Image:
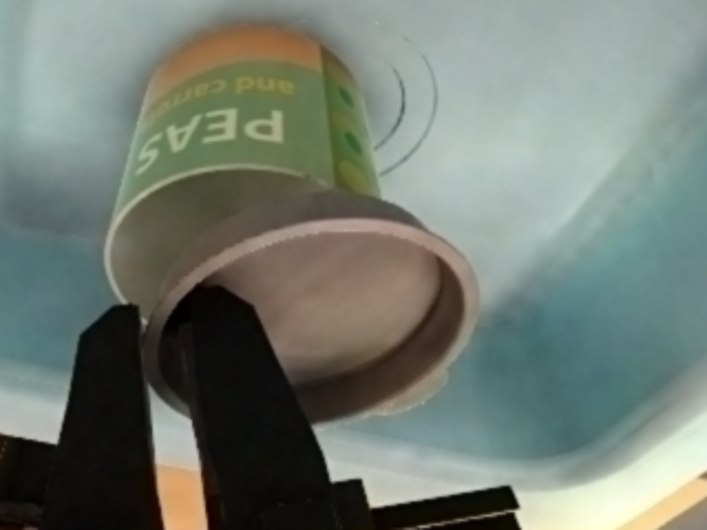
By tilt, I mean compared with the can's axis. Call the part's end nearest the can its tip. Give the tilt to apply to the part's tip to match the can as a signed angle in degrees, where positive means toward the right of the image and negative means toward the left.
+11°
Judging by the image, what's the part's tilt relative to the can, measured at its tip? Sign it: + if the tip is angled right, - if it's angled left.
-11°
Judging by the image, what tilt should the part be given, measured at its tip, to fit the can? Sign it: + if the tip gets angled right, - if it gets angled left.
11°
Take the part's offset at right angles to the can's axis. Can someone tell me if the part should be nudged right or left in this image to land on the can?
It should be nudged left.
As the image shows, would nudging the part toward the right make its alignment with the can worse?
Yes
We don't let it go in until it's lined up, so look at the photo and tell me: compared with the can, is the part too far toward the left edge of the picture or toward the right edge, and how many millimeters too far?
Toward the right edge, 11 mm
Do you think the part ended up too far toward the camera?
Yes
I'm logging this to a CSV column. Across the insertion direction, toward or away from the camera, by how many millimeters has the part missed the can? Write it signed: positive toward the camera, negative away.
1
